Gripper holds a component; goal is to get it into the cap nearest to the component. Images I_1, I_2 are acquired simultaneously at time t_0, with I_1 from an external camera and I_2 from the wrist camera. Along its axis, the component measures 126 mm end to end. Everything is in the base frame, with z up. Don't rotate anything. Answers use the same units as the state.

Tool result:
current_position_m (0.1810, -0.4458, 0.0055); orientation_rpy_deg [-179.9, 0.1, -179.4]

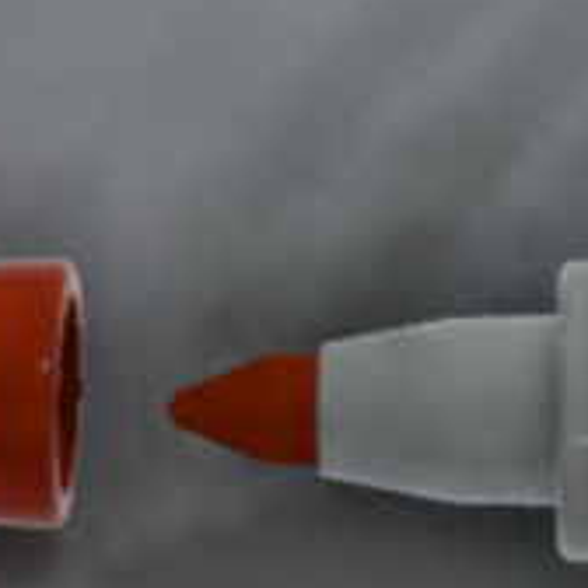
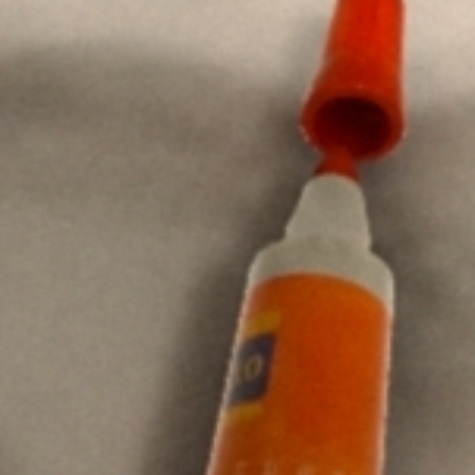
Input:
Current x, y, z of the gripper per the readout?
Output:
(0.1810, -0.4458, 0.0055)
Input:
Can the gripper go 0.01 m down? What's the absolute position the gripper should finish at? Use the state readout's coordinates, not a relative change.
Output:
(0.1810, -0.4458, -0.0045)
